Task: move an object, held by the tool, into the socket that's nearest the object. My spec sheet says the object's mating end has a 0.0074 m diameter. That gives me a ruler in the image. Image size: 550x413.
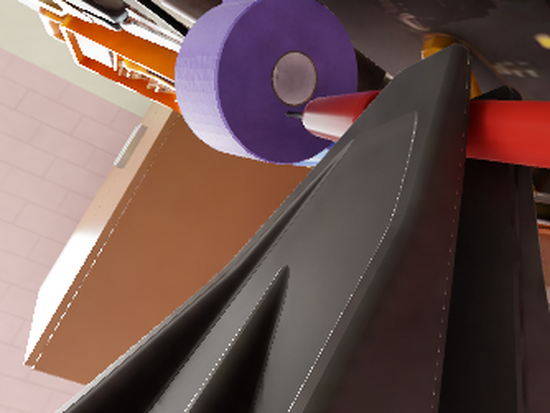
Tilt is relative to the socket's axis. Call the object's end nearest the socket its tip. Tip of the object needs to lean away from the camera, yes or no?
No
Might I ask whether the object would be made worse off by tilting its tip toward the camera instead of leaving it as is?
No
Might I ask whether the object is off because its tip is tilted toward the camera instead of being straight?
No
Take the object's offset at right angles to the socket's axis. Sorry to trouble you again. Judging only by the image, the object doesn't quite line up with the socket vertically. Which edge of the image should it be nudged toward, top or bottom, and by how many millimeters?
Top, 7.7 mm
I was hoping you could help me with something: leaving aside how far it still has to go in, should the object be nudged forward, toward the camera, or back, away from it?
back
